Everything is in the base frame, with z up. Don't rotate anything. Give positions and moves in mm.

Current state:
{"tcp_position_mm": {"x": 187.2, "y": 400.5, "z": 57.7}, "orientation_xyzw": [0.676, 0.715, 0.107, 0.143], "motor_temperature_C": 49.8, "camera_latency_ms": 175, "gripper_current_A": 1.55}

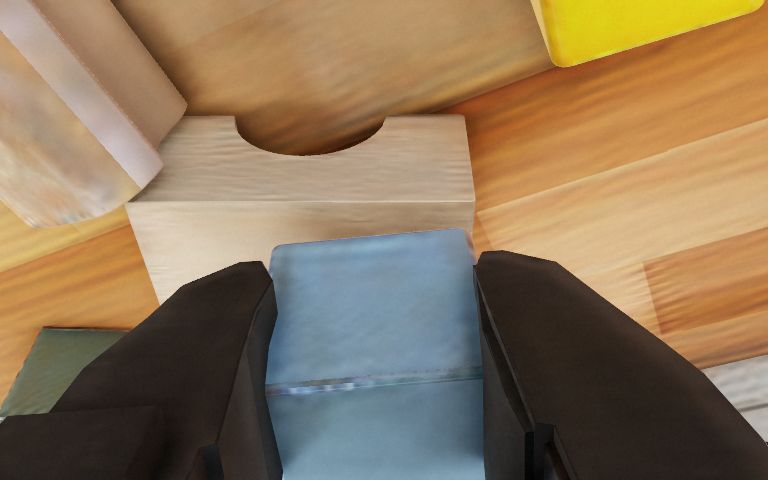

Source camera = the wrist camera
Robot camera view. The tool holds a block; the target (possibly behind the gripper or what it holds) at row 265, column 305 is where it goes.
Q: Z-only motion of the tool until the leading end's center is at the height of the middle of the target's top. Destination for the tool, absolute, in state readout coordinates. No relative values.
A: {"x": 187.2, "y": 400.5, "z": 41.4}
